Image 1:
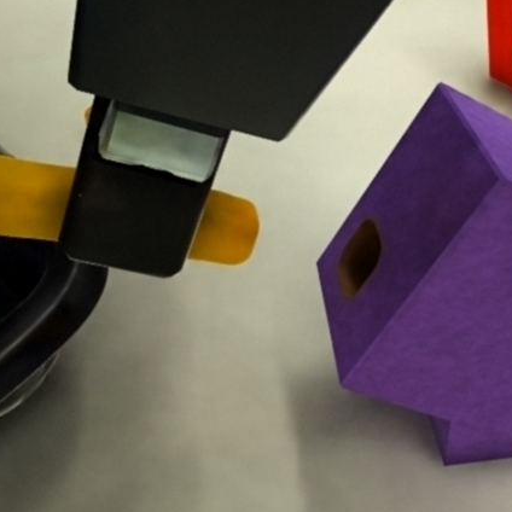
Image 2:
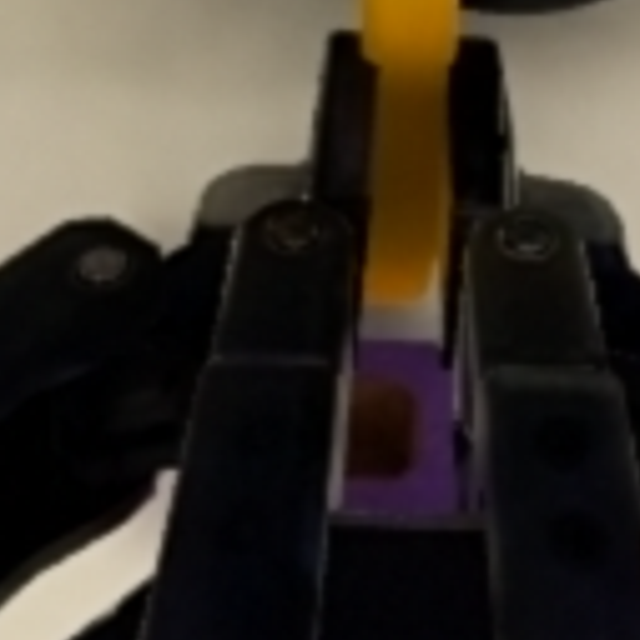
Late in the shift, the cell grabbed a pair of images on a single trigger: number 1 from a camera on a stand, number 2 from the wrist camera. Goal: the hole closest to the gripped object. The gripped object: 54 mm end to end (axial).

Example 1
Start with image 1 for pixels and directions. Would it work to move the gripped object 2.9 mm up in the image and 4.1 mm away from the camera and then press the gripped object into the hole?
No. That move goes the wrong way. Swing the gripped object's tail end 12° up in the image and 8° toward the camera, pivoting on its leading end. Move the gripped object 2.9 mm up in the image and 4.1 mm toward the camera. Then slide it straight in.
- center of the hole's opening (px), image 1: [359, 257]
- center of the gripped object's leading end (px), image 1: [255, 233]
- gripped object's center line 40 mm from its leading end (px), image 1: [37, 199]
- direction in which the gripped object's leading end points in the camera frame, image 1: [0.95, 0.16, 0.26]
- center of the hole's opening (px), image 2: [362, 427]
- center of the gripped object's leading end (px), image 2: [387, 287]
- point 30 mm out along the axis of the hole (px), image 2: [374, 263]
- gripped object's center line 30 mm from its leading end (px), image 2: [404, 75]
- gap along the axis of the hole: 20.7 mm
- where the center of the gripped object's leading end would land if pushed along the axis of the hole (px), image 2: [378, 397]
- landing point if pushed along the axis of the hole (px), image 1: [345, 267]

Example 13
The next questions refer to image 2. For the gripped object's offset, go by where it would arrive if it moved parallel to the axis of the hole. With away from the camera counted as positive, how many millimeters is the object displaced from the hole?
4.6 mm

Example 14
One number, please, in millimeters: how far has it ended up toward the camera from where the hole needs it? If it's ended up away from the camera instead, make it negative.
-4.6 mm
